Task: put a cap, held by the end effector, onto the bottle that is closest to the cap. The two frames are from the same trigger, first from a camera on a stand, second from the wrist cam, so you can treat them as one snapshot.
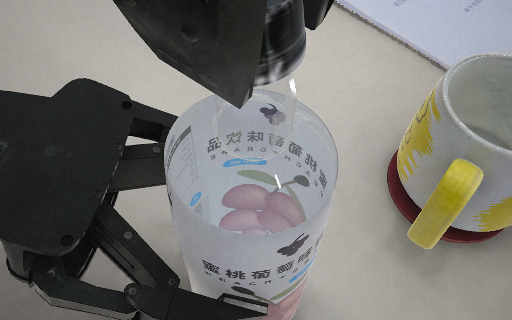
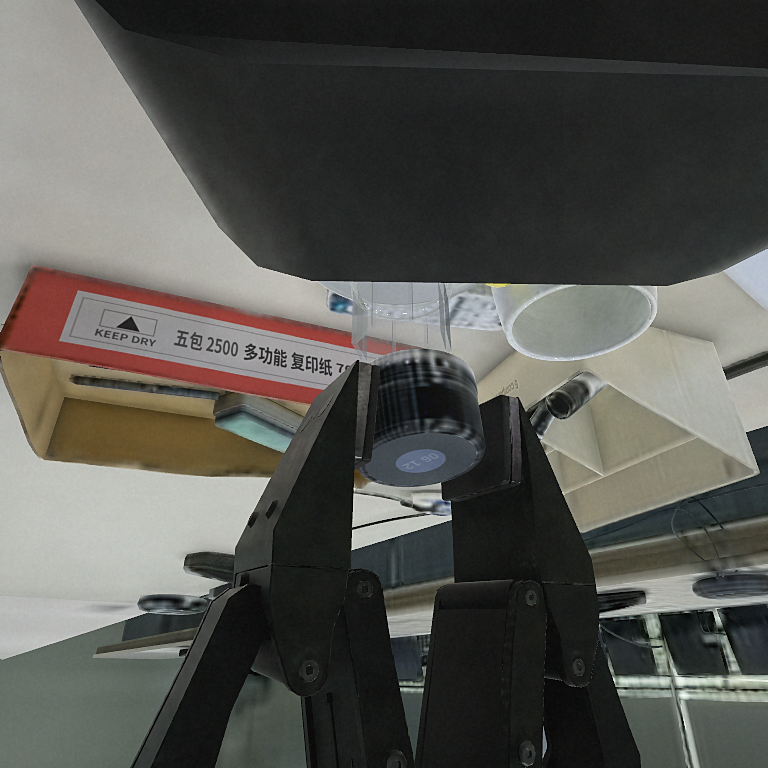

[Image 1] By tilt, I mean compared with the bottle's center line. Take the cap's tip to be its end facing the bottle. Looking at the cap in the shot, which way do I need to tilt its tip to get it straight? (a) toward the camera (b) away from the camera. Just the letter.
b
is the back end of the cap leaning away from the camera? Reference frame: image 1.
yes
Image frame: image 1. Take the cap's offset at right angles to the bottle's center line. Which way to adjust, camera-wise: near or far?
Near.
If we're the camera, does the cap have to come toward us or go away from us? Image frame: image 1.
toward us
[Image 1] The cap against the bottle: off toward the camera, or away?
away
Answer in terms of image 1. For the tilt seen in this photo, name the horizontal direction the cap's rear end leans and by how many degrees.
Left, 7°
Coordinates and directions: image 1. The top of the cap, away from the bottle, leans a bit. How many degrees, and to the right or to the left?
7° to the left
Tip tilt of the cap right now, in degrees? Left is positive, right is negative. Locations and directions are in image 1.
-7°
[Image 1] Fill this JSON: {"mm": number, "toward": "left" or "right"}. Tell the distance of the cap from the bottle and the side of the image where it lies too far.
{"mm": 1.7, "toward": "left"}
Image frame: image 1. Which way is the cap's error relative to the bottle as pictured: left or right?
Left
